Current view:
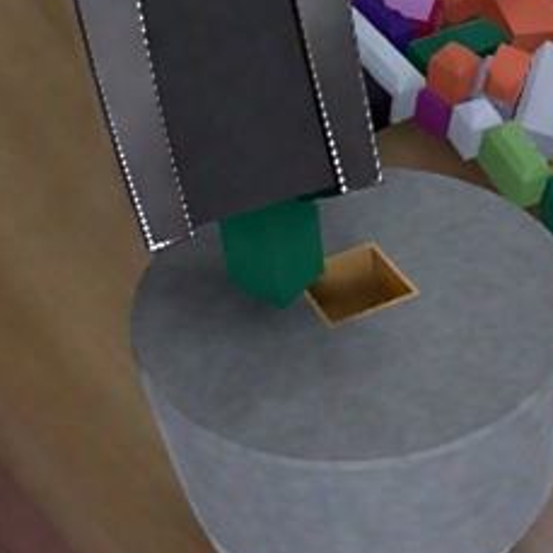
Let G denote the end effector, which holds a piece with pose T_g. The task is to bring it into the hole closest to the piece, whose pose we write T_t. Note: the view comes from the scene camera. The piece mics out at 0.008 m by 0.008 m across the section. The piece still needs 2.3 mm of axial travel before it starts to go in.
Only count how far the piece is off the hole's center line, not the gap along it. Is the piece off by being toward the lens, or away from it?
Toward the lens, 0.7 mm.
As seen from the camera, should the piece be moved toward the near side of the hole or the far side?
far
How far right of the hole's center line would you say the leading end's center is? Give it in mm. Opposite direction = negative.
-8.7
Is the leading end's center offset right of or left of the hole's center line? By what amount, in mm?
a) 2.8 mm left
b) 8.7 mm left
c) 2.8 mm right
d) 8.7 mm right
b
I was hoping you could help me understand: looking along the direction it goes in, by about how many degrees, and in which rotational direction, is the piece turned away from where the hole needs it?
28° counterclockwise
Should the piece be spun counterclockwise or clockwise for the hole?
Clockwise
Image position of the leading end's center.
[278, 279]
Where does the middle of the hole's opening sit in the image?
[352, 282]
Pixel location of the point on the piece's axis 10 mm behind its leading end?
[267, 207]
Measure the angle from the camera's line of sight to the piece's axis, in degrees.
52°
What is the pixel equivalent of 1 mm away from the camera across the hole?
5.3
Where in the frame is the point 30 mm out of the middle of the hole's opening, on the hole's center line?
[338, 45]
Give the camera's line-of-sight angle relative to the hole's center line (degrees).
51°
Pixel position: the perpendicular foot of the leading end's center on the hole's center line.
[351, 267]
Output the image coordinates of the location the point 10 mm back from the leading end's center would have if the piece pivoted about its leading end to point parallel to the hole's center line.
[268, 207]
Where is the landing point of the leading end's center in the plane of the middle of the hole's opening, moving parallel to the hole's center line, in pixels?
[280, 294]
